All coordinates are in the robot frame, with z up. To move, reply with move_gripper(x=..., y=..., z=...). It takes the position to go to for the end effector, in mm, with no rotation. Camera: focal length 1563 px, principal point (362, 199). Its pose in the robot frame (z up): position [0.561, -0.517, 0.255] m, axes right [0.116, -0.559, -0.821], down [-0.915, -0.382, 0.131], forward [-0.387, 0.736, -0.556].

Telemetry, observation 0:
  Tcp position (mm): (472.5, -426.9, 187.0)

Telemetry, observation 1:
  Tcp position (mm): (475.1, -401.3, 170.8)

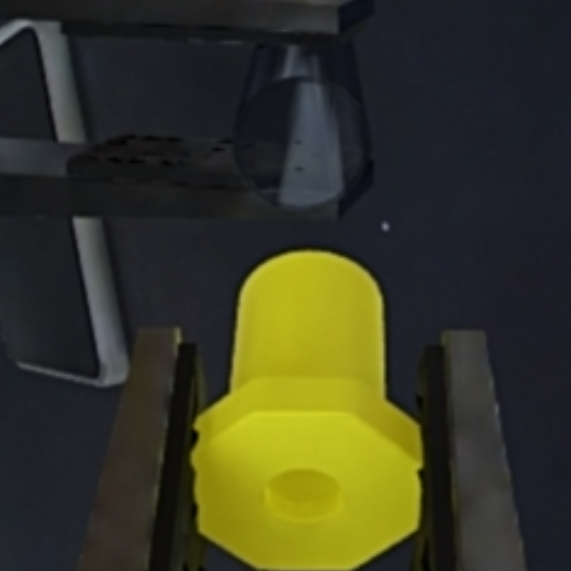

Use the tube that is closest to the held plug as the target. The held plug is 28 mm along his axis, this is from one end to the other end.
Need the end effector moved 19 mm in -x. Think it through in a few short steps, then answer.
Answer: Now at (475.1, -401.3, 170.8)
Move by (-19.0, 0.0, 0.0)
x: 475.1 - 19.0 = 456.1
y: -401.3 + 0.0 = -401.3
z: 170.8 + 0.0 = 170.8
Answer: move_gripper(x=456.1, y=-401.3, z=170.8)
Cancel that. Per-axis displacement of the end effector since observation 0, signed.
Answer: (2.6, 25.6, -16.2)
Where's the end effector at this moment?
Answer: (475.1, -401.3, 170.8)
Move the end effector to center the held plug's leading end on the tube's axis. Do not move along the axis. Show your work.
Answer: Now at (475.1, -401.3, 170.8)
Move by (9.9, 2.7, 1.1)
x: 475.1 + 9.9 = 485.0
y: -401.3 + 2.7 = -398.6
z: 170.8 + 1.1 = 171.9
Answer: move_gripper(x=485.0, y=-398.6, z=171.9)
